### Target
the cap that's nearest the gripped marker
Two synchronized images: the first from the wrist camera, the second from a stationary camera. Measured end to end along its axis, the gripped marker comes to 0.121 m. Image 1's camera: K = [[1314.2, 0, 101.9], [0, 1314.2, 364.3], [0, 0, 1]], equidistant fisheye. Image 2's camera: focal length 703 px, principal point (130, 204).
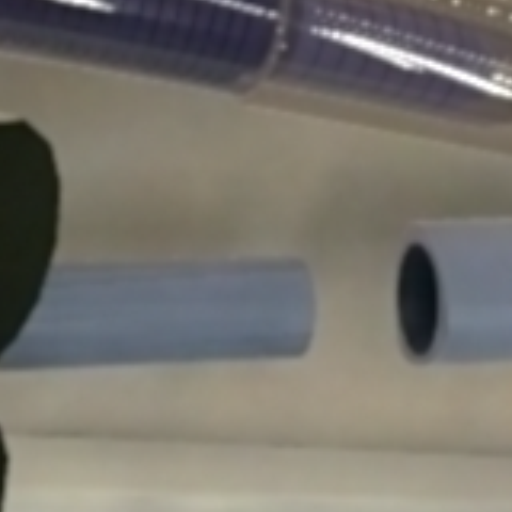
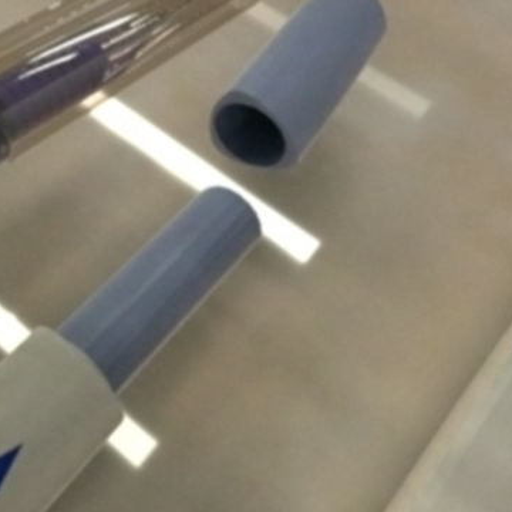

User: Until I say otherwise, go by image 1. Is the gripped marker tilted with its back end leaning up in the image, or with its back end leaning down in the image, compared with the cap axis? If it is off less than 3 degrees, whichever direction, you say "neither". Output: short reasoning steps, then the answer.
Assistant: Leading end at (295, 306)
20 mm back along its center line: (74, 314)
If it were straight, that would be at (69, 316)
The difference has a component of 1.8 px up in the image
At about 11.81 px/mm, that's 1.8 / 11.81 = 0.2 mm
Its back end leans asin(0.2 / 20) = 1° that way, so its leading end points down in the image
Final answer: neither
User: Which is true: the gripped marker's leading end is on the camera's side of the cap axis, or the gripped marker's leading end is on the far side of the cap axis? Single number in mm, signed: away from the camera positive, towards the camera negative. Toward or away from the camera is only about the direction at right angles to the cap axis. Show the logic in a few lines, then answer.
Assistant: Image 1: leading end at (295, 306), cap at (417, 299)
Image 2: leading end at (229, 216), cap at (249, 135)
Let g be the gap along the axis, d the offset away from image 1's camera, and s the offset downward in image 1
s ≈ 0.2 mm
In image 1 it looks 10.8 mm out along the axis: 0.93 g + 0.36 d = 10.8
In image 2 it looks 4.2 mm across the axis (right is positive): 0.84 d + 0.54 s = 4.2
Solving: g = 9.7 mm, d = 4.9 mm
Final answer: +4.9
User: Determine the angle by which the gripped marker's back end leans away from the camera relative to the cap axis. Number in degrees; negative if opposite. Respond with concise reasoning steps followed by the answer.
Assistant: If it were straight, the gripped marker would be seen about 74° from end-on
It's seen about 67° from end-on
Its back end leans 74 - 67 = 7° towards the camera, so its leading end points away from the camera
Final answer: -7
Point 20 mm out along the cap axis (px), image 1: (191, 308)
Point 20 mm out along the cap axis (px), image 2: (162, 245)
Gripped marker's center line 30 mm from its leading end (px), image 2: (60, 389)
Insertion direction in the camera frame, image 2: [0.57, -0.66, 0.49]
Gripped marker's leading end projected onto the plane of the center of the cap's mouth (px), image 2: (267, 165)
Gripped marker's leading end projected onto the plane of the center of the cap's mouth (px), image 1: (398, 302)
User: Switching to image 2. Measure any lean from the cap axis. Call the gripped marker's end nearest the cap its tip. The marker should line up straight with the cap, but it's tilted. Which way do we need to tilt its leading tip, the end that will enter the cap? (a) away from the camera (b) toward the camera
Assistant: b
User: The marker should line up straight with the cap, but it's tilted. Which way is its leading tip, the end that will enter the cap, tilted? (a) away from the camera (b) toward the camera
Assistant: a
